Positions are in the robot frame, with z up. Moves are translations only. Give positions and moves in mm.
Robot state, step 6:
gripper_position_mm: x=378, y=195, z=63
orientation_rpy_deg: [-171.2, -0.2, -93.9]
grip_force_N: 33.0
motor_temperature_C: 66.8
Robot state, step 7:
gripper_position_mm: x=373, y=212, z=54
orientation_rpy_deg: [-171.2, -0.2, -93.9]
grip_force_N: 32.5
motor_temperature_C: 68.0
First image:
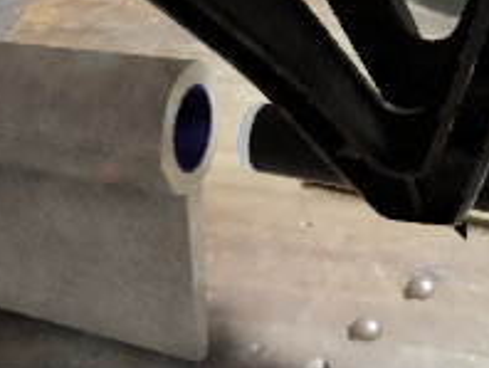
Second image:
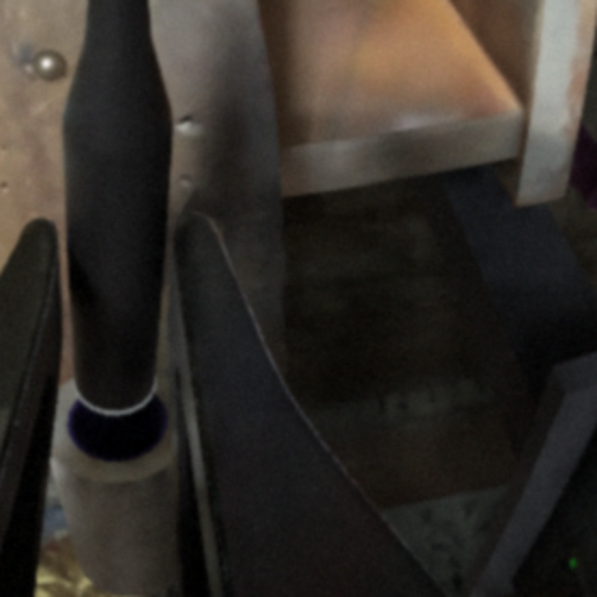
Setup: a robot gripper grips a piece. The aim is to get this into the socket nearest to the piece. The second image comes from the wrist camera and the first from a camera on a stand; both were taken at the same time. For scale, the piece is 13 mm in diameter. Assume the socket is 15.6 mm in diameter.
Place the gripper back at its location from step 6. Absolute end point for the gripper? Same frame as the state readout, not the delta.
x=378, y=195, z=63
